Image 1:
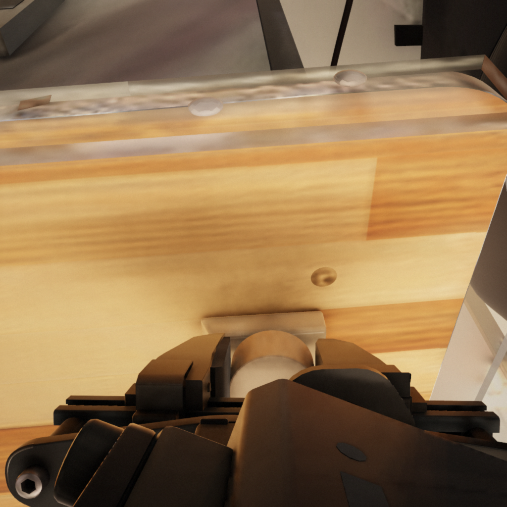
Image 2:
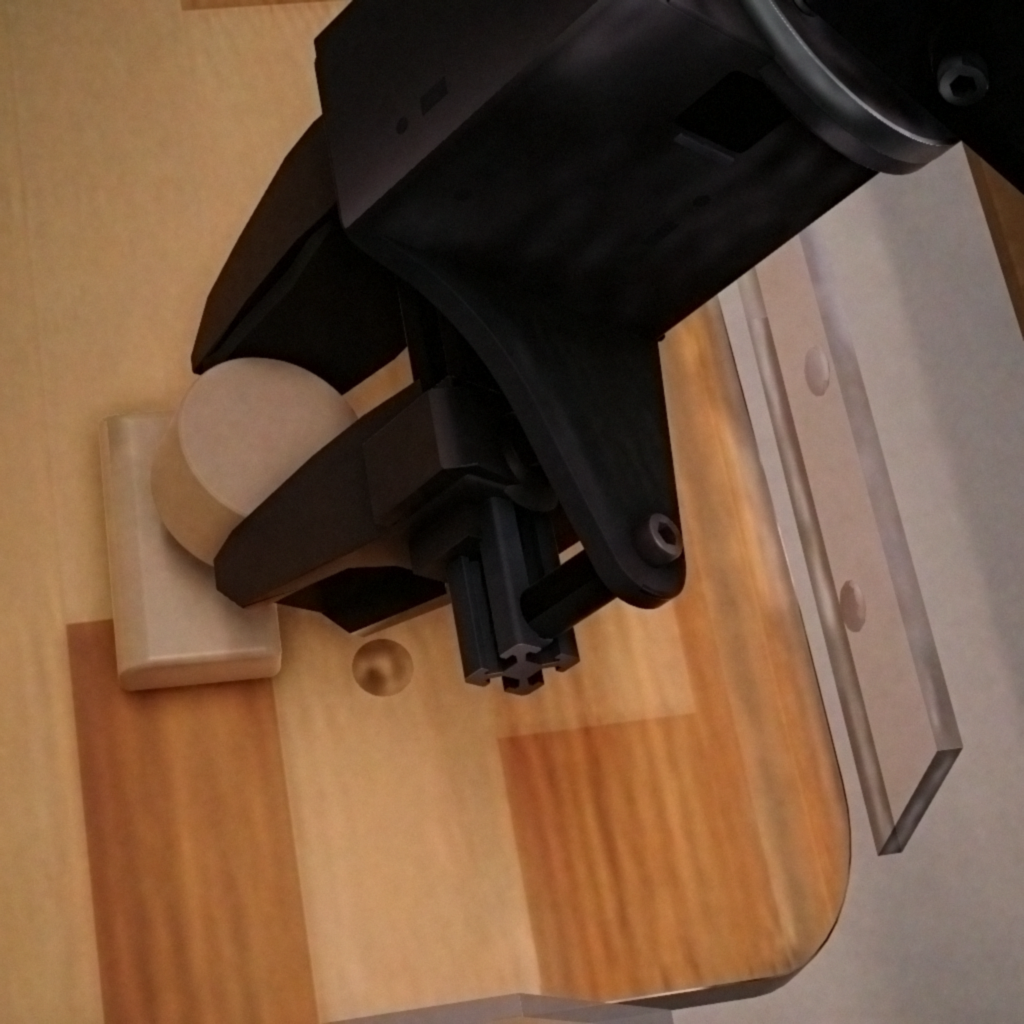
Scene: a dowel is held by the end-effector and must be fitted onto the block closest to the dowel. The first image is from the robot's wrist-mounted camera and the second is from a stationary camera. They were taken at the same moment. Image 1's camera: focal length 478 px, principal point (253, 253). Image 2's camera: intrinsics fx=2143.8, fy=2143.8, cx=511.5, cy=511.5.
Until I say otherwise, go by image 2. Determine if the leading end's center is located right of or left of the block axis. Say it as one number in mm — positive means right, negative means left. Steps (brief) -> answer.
Leading end at (244, 494), block at (192, 529)
Gap along the axis ≈ 10.2 mm
Pushed straight on, it lands at (243, 524)
Its miss has a component of 51.2 px right
Scale that way ≈ 7.06 px/mm
Offset = 51.2 / 7.06 = 7.3 mm
Final answer: +7.3
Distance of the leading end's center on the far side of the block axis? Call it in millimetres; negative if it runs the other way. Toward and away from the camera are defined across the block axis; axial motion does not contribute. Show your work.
Image 2: leading end at (244, 494), block at (192, 529)
Image 1: leading end at (272, 364), block at (269, 353)
Let g be the gap along the axis, d the offset away from image 2's camera, and s the offset to the right in image 2
s ≈ 7.3 mm
In image 2 it looks 4.6 mm out along the axis: 0.42 g + 0.91 d - 0.03 s = 4.6
In image 1 it looks 3.6 mm out along the axis: 0.79 g - 0.09 d - 0.61 s = 3.6
Solving: g = 10.3 mm, d = 0.6 mm
Final answer: +0.6
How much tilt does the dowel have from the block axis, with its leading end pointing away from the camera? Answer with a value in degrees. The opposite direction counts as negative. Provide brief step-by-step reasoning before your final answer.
Leading end at (244, 494)
10 mm back along its center line: (266, 456)
If it were straight, that would be at (244, 461)
The difference has a component of 6.6 px away from the camera
At about 6.62 px/mm, that's 6.6 / 6.62 = 1.0 mm
Its back end leans asin(1.0 / 10) = 6° that way, so its leading end points toward the camera
Final answer: -6
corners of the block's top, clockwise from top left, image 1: (210, 338), (327, 330), (323, 367), (215, 375)
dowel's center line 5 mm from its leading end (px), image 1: (272, 374)
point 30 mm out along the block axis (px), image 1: (278, 431)
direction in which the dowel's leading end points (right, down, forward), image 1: [0.02, -0.38, 0.92]
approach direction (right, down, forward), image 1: [-0.07, -0.64, 0.77]
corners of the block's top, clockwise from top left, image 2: (107, 410), (251, 399), (280, 653), (129, 667)
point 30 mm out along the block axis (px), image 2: (188, 432)
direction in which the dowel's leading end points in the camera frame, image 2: [-0.40, 0.50, 0.77]
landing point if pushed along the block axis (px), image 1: (269, 340)
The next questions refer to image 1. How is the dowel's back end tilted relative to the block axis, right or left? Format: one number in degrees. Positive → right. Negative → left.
-3
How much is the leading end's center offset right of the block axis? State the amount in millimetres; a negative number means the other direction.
+0.6
